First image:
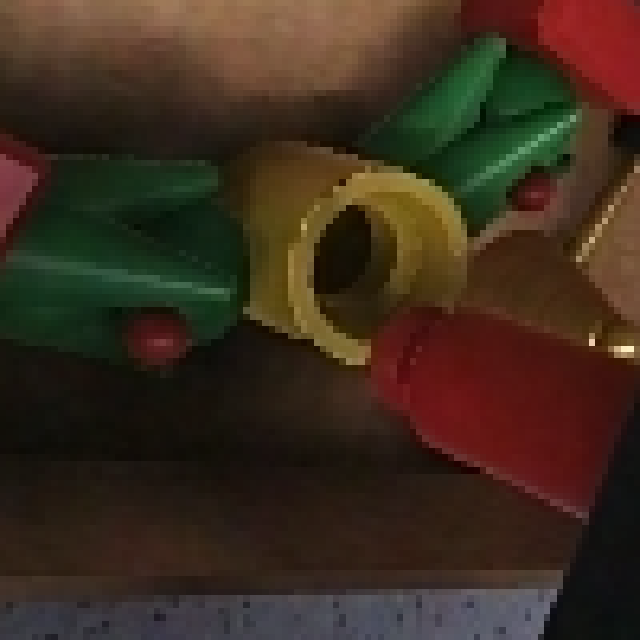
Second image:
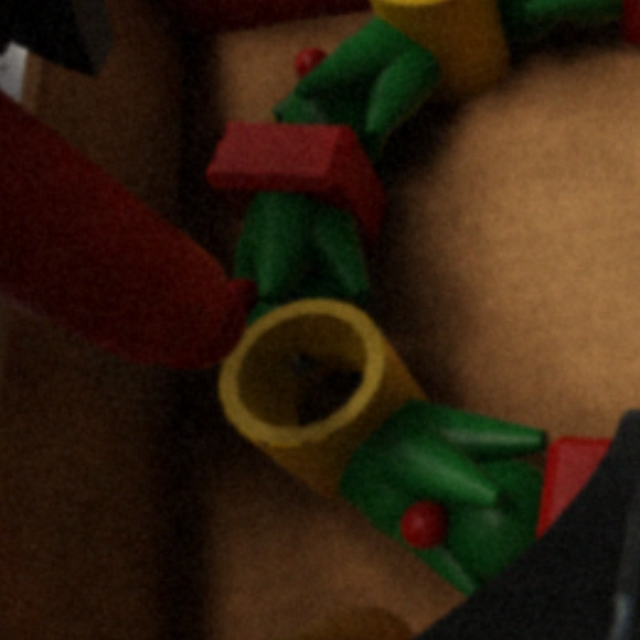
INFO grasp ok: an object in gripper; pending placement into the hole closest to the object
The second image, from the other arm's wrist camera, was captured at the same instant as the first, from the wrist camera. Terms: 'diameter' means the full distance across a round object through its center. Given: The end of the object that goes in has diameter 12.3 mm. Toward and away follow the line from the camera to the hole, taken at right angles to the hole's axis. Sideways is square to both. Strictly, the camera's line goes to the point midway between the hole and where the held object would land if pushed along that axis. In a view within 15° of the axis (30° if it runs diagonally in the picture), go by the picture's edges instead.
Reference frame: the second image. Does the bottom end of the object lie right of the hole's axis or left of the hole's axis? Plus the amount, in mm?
5 mm left

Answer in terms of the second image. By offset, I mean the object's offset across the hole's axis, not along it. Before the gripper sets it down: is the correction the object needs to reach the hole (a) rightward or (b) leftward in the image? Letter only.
a

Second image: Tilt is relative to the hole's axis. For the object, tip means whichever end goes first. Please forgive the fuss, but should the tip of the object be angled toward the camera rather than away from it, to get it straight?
Yes

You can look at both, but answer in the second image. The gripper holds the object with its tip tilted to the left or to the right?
The tip is tilted to the right.

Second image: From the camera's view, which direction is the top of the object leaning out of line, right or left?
Left
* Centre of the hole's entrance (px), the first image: (384, 267)
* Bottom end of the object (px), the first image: (407, 353)
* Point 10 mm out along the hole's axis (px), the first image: (427, 283)
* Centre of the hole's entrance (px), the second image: (302, 368)
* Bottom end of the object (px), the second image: (204, 328)
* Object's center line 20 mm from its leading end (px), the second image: (112, 271)
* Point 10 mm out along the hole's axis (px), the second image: (273, 337)
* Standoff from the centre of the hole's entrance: 13 mm
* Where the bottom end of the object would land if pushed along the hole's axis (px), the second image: (246, 368)
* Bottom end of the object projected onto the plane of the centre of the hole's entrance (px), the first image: (353, 329)
